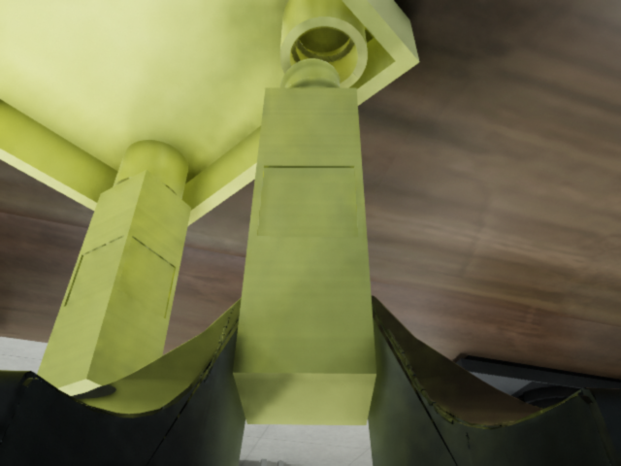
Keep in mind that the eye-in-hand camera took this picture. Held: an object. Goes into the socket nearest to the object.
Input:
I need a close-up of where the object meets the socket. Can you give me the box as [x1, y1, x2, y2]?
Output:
[210, 20, 470, 280]
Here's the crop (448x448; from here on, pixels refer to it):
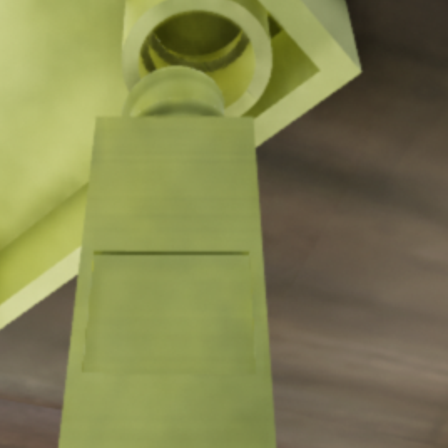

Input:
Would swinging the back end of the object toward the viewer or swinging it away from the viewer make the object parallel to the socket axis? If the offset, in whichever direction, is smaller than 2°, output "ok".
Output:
ok

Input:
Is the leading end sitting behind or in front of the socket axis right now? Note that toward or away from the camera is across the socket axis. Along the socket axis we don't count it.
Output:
behind

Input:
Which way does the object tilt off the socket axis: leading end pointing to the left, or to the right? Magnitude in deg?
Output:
right, 1°
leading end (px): (177, 104)
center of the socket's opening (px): (196, 65)
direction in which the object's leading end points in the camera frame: [0.01, -0.77, 0.64]
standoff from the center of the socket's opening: 0.8 mm
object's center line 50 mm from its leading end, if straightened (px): (177, 264)
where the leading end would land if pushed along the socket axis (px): (177, 102)
